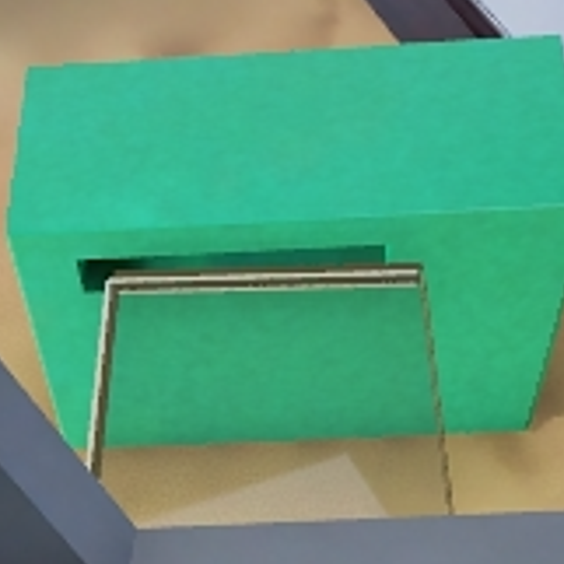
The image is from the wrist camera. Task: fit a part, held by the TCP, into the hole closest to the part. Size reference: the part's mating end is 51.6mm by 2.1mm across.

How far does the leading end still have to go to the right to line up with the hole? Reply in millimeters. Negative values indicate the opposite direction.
-5.6

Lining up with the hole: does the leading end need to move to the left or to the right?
Left

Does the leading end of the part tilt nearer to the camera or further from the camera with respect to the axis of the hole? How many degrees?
Further, 3°

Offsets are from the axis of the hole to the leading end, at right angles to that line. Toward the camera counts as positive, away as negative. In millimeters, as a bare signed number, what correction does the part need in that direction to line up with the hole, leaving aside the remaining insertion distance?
-13.0

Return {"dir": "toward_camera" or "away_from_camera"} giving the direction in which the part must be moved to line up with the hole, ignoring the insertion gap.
{"dir": "away_from_camera"}

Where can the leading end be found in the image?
[265, 270]

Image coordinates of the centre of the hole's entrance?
[233, 269]

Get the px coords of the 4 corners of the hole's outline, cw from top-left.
[76, 260], [391, 244], [387, 278], [83, 293]

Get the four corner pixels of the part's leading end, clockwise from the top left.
[112, 271], [421, 257], [420, 269], [114, 282]

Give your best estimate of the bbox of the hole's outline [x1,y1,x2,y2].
[76, 244, 391, 293]

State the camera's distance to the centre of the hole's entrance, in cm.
20.9 cm

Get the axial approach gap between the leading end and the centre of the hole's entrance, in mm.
16.9 mm

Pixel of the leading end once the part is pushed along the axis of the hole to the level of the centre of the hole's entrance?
[264, 199]

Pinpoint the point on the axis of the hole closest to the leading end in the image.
[233, 337]

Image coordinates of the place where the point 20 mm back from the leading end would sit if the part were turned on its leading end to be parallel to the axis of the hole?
[267, 361]
